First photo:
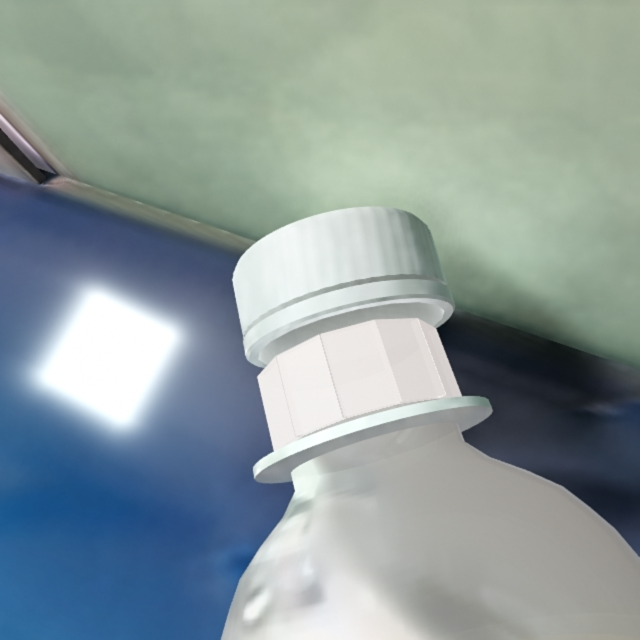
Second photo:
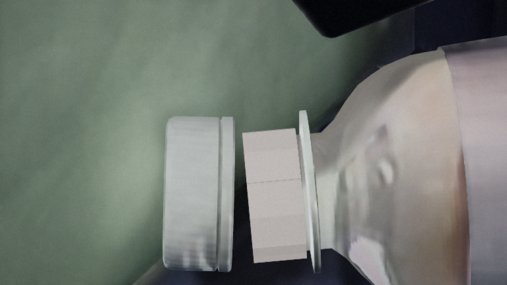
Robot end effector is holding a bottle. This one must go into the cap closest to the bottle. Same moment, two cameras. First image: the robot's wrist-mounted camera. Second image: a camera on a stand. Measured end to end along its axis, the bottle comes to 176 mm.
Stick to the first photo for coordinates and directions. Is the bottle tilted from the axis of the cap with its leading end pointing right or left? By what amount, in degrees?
left, 3 degrees
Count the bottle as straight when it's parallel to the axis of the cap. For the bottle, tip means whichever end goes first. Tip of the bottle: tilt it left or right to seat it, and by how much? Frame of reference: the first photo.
Right by 3°
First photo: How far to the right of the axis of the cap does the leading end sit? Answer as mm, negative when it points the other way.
-2
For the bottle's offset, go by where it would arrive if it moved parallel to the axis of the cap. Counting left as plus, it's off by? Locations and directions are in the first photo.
2 mm
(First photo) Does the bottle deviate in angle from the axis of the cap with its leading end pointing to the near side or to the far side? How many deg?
far side, 6 degrees
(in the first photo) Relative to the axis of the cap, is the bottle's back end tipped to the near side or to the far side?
near side
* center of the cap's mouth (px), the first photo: [351, 338]
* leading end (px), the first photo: [347, 360]
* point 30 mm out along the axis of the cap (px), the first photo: [394, 507]
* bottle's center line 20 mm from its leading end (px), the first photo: [380, 470]
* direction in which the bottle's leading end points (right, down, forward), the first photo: [-0.26, -0.89, 0.39]
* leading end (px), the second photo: [248, 197]
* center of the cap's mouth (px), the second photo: [232, 194]
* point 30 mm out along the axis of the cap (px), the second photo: [352, 196]
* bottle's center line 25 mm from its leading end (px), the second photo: [347, 188]
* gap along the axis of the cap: 4 mm
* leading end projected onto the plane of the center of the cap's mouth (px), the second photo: [232, 197]
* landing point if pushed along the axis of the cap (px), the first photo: [342, 340]
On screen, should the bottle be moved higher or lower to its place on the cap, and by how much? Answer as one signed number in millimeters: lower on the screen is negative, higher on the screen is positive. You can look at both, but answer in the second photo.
+1 mm
